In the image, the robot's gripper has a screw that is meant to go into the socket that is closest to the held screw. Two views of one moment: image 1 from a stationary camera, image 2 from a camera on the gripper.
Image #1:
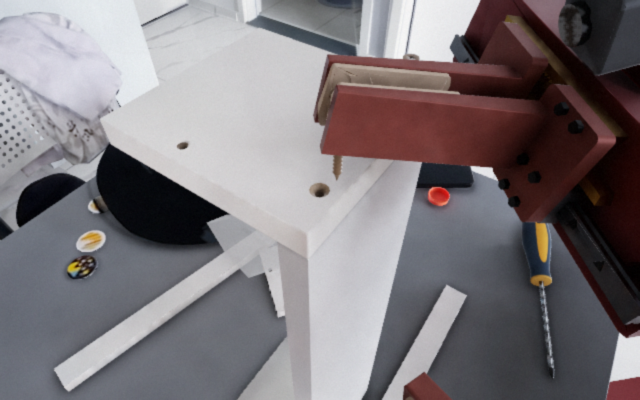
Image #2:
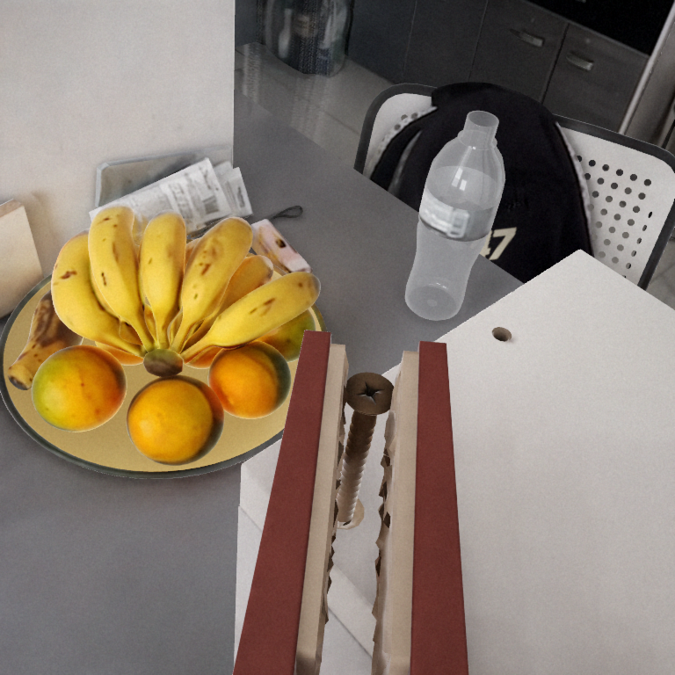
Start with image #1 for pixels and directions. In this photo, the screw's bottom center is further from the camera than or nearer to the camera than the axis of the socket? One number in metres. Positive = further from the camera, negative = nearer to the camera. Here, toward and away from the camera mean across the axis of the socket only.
+0.0004
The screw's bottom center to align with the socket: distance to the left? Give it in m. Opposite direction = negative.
+0.0062
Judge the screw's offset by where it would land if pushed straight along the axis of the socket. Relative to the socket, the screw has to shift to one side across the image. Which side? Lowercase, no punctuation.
left
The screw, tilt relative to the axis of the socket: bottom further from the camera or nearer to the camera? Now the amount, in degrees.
Nearer, 0.1°
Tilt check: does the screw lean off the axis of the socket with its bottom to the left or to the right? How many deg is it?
Left, 0.2°
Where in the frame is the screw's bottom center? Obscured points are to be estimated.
[336, 181]
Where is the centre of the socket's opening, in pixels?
[319, 190]
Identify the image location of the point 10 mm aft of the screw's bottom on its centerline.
[337, 160]
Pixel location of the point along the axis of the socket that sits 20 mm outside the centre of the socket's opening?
[319, 148]
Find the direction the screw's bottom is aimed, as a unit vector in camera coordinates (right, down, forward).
[-0.01, 0.68, 0.73]
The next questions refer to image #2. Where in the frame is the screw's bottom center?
[339, 527]
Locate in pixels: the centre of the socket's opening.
[343, 510]
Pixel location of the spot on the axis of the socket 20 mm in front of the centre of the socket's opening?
[358, 446]
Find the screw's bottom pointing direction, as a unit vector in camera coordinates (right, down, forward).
[-0.11, 0.69, 0.72]
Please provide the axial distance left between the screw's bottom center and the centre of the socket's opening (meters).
0.0045 m
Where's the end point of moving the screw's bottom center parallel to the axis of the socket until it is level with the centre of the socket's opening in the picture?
[336, 540]
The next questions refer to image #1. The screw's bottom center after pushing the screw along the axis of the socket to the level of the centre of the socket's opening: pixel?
[336, 189]
